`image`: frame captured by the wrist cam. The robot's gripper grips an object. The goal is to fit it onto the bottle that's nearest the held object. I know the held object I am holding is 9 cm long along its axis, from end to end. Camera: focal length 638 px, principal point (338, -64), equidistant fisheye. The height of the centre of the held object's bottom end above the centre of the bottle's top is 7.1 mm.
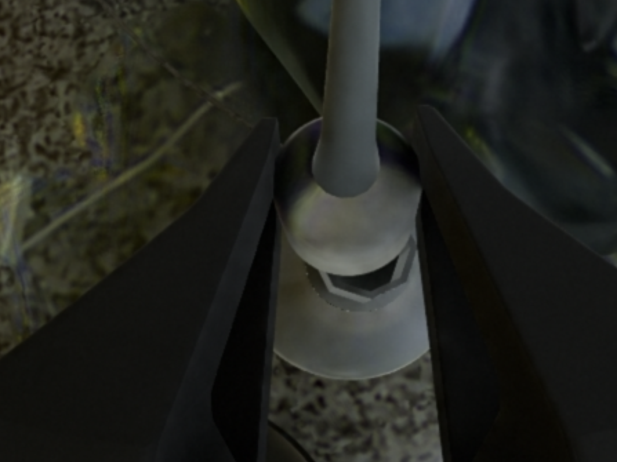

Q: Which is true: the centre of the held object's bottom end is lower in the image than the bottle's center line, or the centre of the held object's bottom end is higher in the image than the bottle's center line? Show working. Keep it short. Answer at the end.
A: Leading end at (348, 213), bottle at (367, 250)
Gap along the axis ≈ 7.1 mm
Pushed straight on, it lands at (345, 220)
Its miss has a component of 30.4 px up in the image
Scale that way ≈ 4.79 px/mm
Offset = 30.4 / 4.79 = 6.3 mm
Final answer: Higher

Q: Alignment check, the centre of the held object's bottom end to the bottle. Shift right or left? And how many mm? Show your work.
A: Leading end at (348, 213), bottle at (367, 250)
Gap along the axis ≈ 7.1 mm
Pushed straight on, it lands at (345, 220)
Its miss has a component of 22.0 px left
Scale that way ≈ 5.03 px/mm
Offset = 22.0 / 5.03 = 4.4 mm
Final answer: Right, 4.4 mm

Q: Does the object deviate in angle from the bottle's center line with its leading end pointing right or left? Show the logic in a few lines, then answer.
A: Leading end at (348, 213)
50 mm back along its center line: (342, 83)
If it were straight, that would be at (382, 128)
The difference has a component of 38.5 px left
At about 8.28 px/mm, that's 38.5 / 8.28 = 4.6 mm
Its back end leans asin(4.6 / 50) = 5° that way, so its leading end points right
Final answer: Right

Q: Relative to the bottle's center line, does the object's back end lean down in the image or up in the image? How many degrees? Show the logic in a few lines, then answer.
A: Leading end at (348, 213)
50 mm back along its center line: (342, 83)
If it were straight, that would be at (382, 128)
The difference has a component of 45.5 px up in the image
At about 7.66 px/mm, that's 45.5 / 7.66 = 5.9 mm
Its back end leans asin(5.9 / 50) = 7° that way, so its leading end points down in the image
Final answer: Up, 7 deg

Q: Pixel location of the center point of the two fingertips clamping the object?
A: (345, 138)

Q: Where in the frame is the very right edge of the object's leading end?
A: (414, 210)
